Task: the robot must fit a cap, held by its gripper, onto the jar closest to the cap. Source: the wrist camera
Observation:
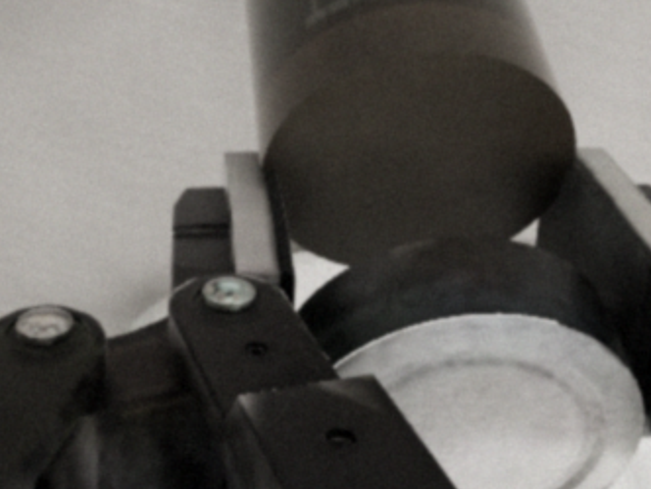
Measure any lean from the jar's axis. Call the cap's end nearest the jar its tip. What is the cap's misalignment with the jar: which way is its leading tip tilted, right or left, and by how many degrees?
Left, 2 degrees
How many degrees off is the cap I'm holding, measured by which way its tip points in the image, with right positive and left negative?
-2°
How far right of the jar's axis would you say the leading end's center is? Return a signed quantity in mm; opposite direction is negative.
-2.1
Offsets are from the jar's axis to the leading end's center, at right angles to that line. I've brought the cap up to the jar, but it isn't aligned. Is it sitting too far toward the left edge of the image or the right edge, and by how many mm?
The left edge, 2.1 mm
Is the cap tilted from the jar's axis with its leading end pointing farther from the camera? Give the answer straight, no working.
yes
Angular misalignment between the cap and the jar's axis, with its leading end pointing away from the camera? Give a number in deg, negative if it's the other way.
7
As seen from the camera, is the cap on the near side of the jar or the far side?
far
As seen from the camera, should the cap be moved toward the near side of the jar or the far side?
near
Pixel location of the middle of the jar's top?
(416, 171)
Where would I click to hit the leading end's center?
(441, 360)
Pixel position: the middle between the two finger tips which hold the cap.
(402, 208)
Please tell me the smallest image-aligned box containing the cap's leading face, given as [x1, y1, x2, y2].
[274, 237, 609, 465]
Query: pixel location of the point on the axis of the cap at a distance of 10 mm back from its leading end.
(458, 427)
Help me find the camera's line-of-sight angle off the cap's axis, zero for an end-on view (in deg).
50
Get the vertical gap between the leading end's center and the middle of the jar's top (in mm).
22.2
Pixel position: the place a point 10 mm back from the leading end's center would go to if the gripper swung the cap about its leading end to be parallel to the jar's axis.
(456, 433)
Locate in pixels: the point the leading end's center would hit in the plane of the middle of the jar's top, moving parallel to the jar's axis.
(411, 222)
